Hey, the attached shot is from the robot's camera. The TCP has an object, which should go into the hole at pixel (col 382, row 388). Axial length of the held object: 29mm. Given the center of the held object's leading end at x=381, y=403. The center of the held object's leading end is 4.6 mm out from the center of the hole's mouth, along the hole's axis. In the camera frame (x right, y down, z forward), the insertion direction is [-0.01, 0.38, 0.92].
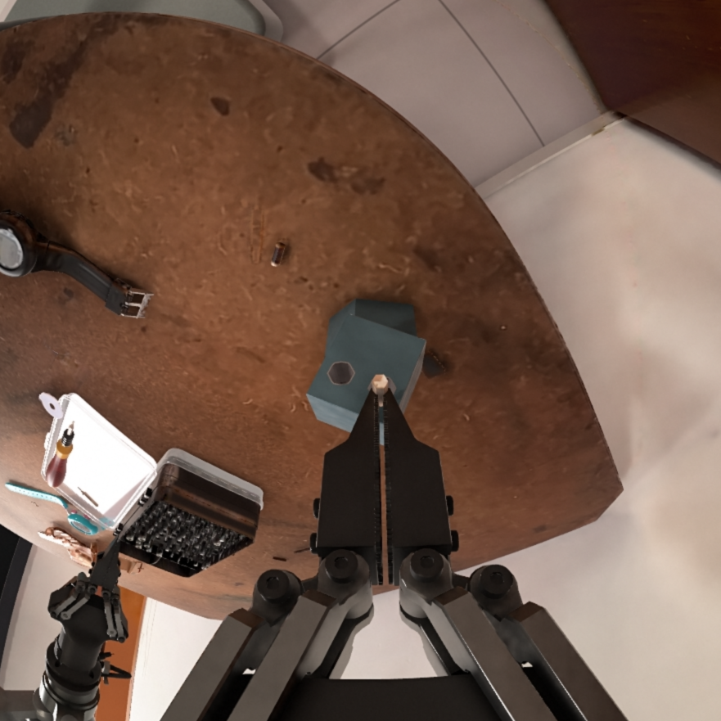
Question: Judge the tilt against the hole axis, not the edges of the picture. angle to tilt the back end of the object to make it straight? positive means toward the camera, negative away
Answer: -9°
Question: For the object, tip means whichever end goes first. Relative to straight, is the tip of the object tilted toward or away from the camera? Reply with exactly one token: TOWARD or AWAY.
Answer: AWAY
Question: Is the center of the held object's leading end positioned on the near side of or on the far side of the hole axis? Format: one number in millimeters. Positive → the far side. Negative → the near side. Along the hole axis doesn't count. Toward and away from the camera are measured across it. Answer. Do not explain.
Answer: -7.7
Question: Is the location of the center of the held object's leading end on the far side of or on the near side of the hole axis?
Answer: Near side
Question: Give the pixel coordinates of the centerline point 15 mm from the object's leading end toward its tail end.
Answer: x=380, y=393
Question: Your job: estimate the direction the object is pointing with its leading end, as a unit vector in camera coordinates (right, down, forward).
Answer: [-0.02, 0.22, 0.97]
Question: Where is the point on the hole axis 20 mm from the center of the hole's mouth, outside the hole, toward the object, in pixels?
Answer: x=381, y=362
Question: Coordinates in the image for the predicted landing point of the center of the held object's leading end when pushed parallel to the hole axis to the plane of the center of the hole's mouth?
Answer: x=381, y=408
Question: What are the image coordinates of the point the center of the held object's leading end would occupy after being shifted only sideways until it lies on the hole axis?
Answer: x=381, y=382
